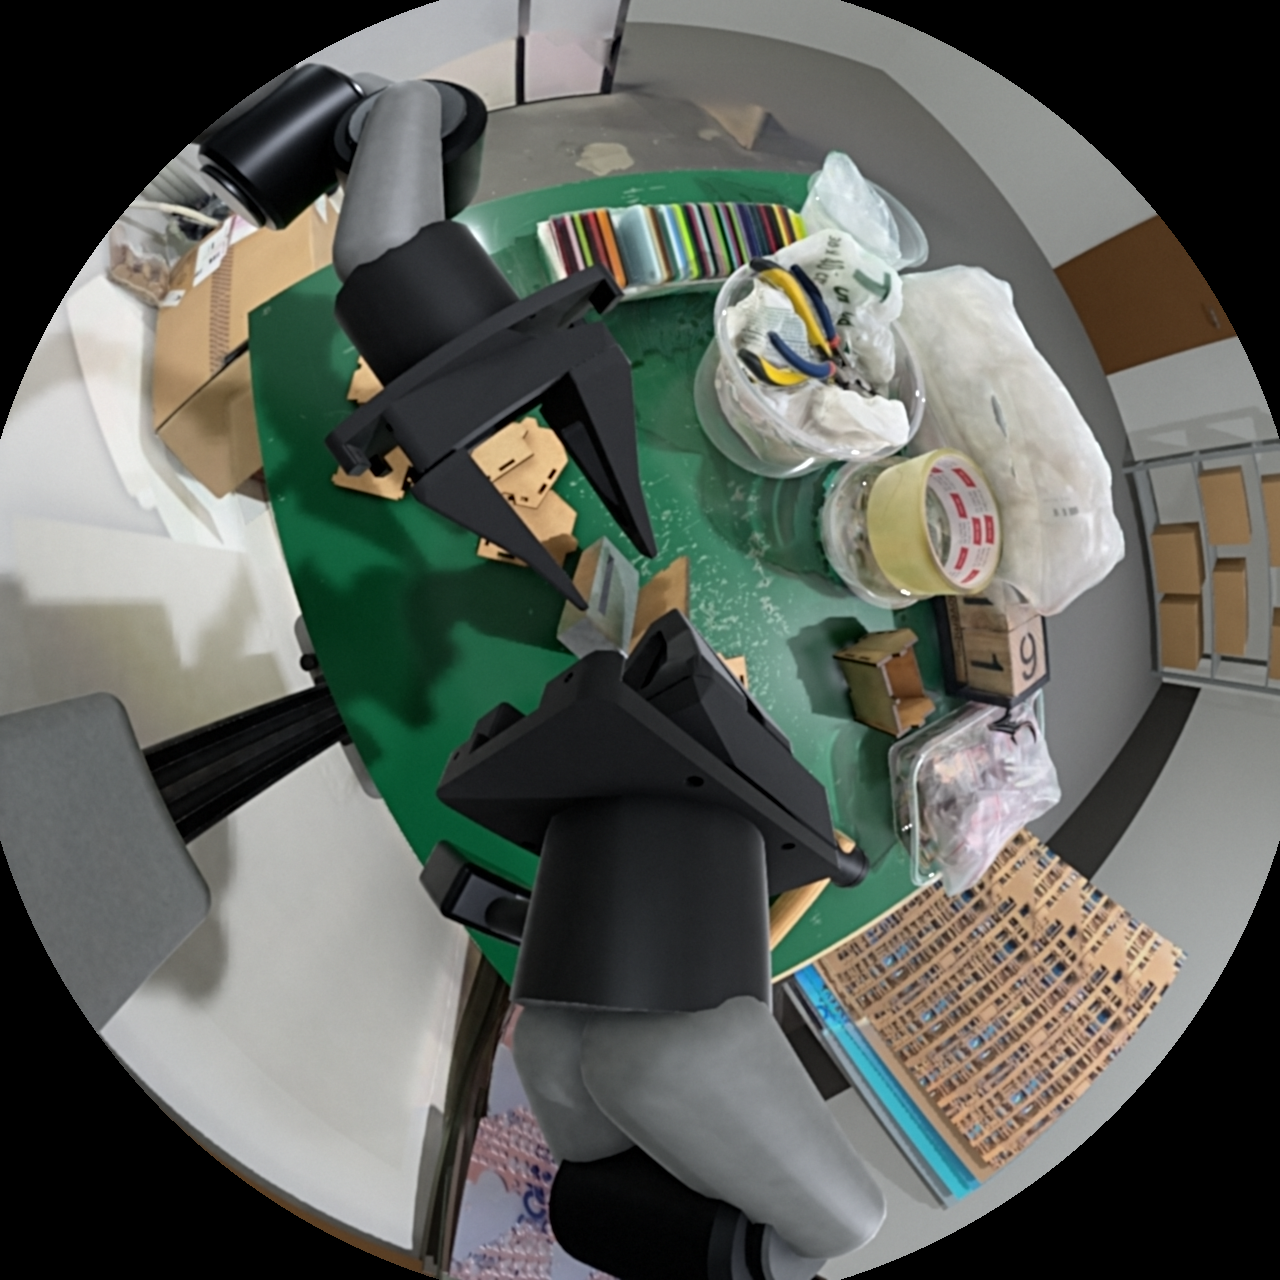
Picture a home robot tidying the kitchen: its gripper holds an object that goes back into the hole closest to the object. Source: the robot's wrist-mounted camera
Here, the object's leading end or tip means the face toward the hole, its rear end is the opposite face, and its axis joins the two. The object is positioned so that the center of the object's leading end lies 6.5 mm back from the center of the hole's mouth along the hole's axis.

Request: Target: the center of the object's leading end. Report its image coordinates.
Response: (635, 623)

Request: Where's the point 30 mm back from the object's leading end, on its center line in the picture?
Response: (685, 588)

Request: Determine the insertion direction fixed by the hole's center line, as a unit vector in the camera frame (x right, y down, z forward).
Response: [-0.77, 0.50, 0.38]

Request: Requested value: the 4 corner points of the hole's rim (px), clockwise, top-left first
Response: (609, 552), (614, 558), (604, 617), (597, 610)

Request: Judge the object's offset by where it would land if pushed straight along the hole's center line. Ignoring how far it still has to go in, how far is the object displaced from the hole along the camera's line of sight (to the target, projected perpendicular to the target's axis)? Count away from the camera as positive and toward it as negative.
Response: -17.1 mm

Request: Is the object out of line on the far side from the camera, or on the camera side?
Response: On the camera side, 17.1 mm.

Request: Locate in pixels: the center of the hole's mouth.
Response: (607, 581)

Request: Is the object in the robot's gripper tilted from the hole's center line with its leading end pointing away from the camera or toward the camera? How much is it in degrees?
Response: Away, 7 deg

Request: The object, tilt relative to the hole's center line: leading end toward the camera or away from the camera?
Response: Away

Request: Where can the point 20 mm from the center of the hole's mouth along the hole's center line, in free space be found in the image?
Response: (638, 558)

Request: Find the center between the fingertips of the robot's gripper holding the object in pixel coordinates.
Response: (669, 620)
